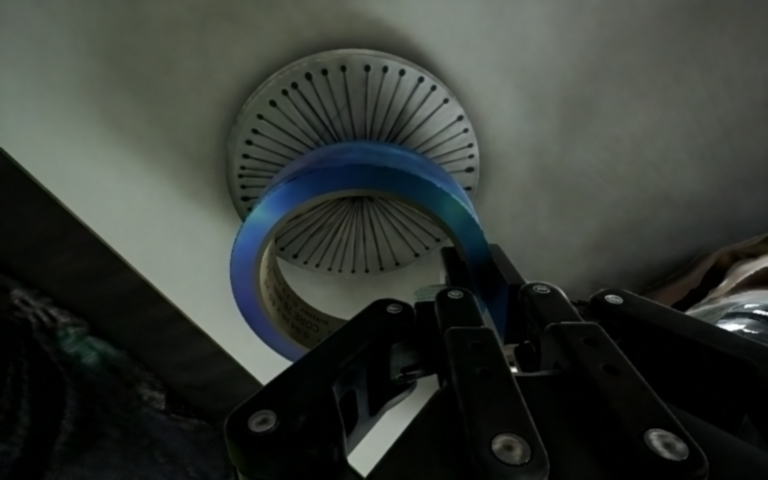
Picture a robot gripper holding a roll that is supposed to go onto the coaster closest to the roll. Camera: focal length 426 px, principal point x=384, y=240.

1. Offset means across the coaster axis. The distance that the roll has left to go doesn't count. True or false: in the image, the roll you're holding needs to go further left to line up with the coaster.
True
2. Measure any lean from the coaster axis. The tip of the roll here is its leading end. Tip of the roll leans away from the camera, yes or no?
Yes
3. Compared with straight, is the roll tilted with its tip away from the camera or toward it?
It's tilted with its tip away from the camera.
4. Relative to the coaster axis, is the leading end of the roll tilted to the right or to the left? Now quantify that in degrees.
5° right
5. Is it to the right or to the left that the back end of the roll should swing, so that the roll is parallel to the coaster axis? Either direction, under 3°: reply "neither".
Right
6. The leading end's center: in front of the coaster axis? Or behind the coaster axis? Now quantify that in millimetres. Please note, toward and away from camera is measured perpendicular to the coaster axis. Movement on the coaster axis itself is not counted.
24 mm behind
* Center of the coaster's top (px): x=356, y=185
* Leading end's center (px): x=364, y=252
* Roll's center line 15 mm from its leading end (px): x=362, y=273
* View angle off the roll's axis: 32°
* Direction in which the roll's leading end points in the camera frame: [0.00, -0.51, 0.86]
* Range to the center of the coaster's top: 17.6 cm
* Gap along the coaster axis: 14 mm
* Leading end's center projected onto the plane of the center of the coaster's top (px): x=362, y=233
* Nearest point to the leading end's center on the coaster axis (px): x=357, y=204
